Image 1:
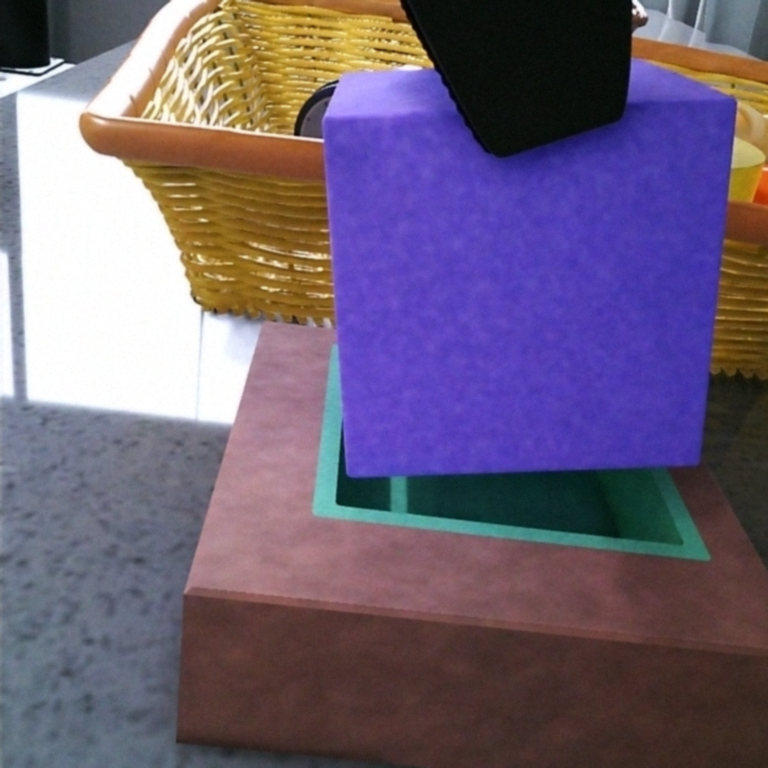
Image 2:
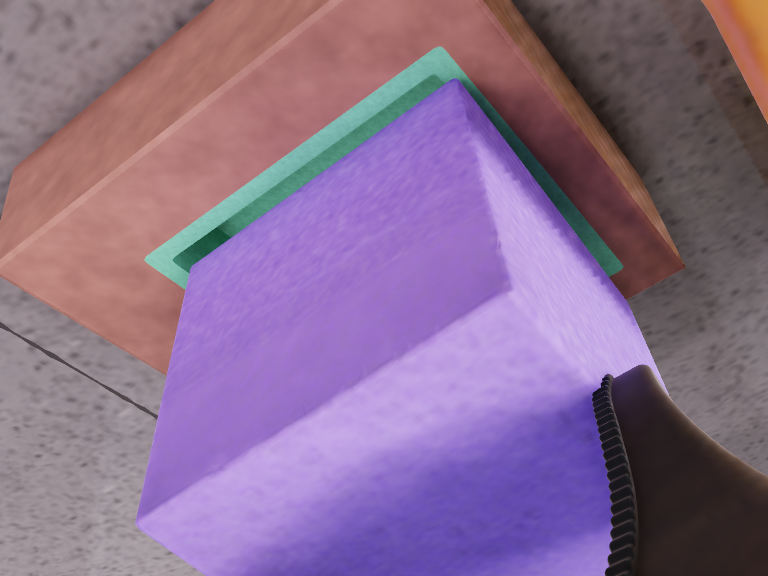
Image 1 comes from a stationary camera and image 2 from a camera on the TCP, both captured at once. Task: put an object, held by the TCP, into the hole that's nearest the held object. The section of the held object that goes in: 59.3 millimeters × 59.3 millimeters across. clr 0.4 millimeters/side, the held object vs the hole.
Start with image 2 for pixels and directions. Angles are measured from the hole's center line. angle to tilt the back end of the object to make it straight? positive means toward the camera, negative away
-11°
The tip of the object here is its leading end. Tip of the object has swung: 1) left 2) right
2
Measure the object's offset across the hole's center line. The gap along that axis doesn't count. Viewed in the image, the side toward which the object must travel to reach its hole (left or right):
Left
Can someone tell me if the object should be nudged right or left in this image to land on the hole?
It should be nudged left.
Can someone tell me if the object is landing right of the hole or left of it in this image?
It's landing right of it.
